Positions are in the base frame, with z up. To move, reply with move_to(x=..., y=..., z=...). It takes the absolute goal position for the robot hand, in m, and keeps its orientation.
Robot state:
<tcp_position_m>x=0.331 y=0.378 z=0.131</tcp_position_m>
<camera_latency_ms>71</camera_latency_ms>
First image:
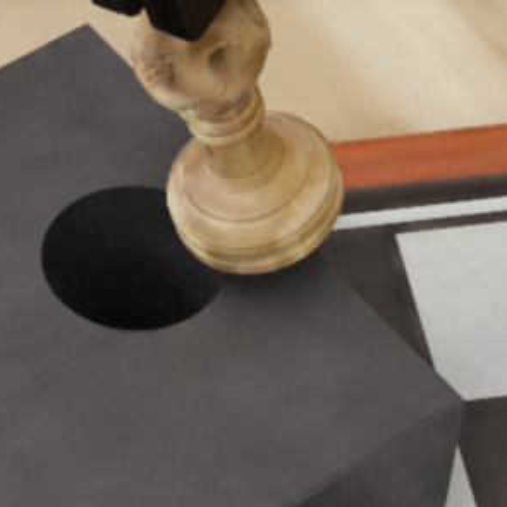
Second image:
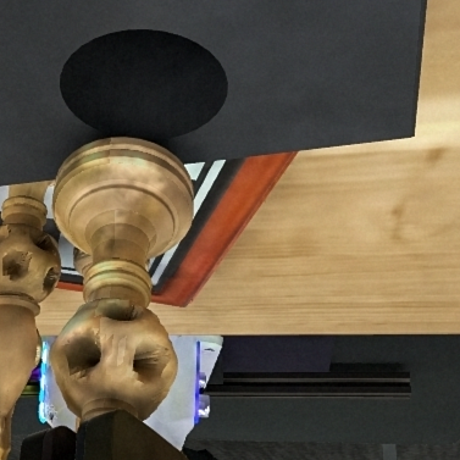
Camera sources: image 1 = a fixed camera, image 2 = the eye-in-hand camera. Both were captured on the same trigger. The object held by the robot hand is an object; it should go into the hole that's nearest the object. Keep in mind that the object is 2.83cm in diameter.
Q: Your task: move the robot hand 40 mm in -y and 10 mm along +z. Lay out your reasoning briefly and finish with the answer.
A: Now at x=0.331 y=0.378 z=0.131
Move by x=0.000 y=-0.040 z=0.010
x: 0.331 + 0.000 = 0.331
y: 0.378 - 0.040 = 0.338
z: 0.131 + 0.010 = 0.141
So: move_to(x=0.331, y=0.338, z=0.141)
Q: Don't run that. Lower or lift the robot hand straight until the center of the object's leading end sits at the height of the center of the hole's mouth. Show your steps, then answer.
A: Now at x=0.331 y=0.378 z=0.131
Move by x=0.000 y=0.000 z=-0.009
x: 0.331 + 0.000 = 0.331
y: 0.378 + 0.000 = 0.378
z: 0.131 - 0.009 = 0.122
So: move_to(x=0.331, y=0.378, z=0.122)
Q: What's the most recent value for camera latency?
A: 71 ms
